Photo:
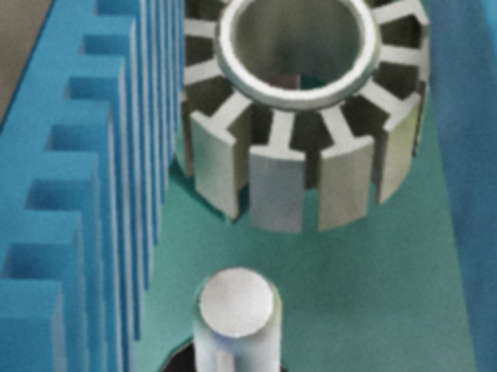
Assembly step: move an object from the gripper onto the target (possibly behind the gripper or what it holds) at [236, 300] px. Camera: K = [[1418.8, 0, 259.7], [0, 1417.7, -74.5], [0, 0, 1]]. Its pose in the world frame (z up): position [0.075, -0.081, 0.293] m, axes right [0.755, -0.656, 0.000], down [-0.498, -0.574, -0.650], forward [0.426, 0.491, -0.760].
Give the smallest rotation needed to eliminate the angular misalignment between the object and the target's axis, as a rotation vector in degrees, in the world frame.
[-1, 1, 0]

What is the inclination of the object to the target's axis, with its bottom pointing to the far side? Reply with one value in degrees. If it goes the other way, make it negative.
+1.5

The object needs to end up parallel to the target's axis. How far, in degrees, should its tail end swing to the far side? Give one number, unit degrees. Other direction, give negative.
+1.5

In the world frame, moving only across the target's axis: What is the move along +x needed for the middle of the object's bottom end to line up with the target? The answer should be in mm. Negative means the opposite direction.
-5

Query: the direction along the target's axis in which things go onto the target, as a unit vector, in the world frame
[0.00, 0.00, -1.00]

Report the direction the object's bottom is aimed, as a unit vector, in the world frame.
[0.02, 0.02, -1.00]

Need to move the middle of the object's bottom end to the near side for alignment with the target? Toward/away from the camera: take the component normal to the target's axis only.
yes

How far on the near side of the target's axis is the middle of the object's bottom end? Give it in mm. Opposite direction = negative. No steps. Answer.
-2

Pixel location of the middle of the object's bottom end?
(294, 125)

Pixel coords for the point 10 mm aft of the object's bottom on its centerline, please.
(297, 45)

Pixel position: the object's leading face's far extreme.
(293, 24)

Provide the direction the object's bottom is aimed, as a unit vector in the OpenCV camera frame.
[0.00, 0.63, 0.78]

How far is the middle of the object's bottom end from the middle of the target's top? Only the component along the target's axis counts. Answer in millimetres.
23 mm

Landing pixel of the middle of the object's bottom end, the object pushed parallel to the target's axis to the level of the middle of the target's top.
(289, 277)

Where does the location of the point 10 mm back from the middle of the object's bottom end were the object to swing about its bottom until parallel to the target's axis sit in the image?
(297, 42)

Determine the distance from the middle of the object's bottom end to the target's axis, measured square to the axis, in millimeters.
5 mm
